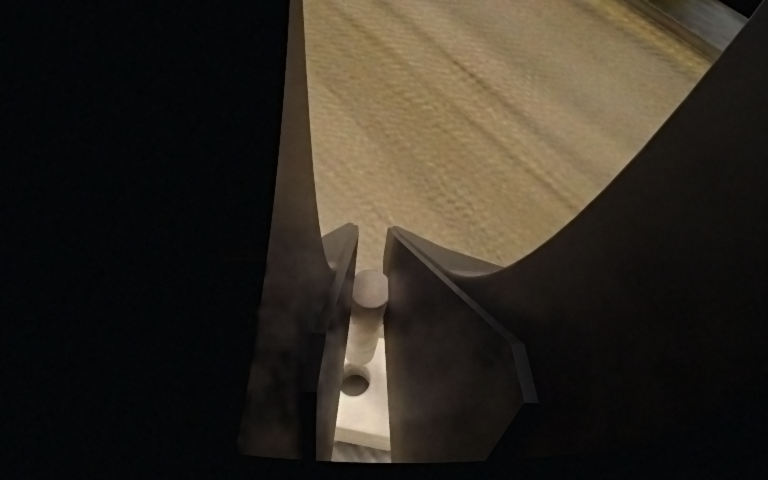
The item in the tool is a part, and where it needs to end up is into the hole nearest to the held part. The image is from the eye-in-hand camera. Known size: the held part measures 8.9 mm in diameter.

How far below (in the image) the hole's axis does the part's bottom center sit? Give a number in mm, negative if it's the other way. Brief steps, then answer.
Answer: Bottom at (359, 350), hole at (353, 378)
Gap along the axis ≈ 10.9 mm
Pushed straight in, it lands at (360, 361)
Its miss has a component of 17.7 px toward the top of the picture
Scale that way ≈ 3.29 px/mm
Offset = 17.7 / 3.29 = 5.4 mm
Answer: -5.4
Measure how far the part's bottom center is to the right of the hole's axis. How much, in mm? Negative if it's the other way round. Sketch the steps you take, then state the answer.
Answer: Bottom at (359, 350), hole at (353, 378)
Gap along the axis ≈ 10.9 mm
Pushed straight in, it lands at (360, 361)
Its miss has a component of 5.9 px right
Scale that way ≈ 3.31 px/mm
Offset = 5.9 / 3.31 = 1.8 mm
Answer: 1.8
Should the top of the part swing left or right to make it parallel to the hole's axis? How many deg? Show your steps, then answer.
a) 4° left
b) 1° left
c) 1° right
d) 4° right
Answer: Bottom at (359, 350)
30 mm back along its center line: (365, 316)
If it were straight, that would be at (356, 314)
The difference has a component of 9.1 px right
At about 4.2 px/mm, that's 9.1 / 4.2 = 2.2 mm
Its top leans asin(2.2 / 30) = 4° that way, so its bottom points left
Answer: a
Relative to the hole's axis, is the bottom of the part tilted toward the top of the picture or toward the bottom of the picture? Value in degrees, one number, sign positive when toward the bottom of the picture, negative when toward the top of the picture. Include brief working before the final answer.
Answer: Bottom at (359, 350)
30 mm back along its center line: (365, 316)
If it were straight, that would be at (356, 314)
The difference has a component of 2.0 px toward the bottom of the picture
At about 3.98 px/mm, that's 2.0 / 3.98 = 0.5 mm
Its top leans asin(0.5 / 30) = 1° that way, so its bottom points toward the top of the picture
Answer: -1
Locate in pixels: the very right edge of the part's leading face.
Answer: (374, 351)
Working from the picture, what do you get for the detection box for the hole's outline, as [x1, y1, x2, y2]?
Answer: [336, 362, 370, 396]
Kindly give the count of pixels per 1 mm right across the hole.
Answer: 3.3
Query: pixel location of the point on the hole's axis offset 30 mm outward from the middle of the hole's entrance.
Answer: (350, 349)
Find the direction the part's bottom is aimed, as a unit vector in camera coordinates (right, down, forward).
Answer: [-0.09, 0.45, 0.89]
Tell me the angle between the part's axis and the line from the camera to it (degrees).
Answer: 16°
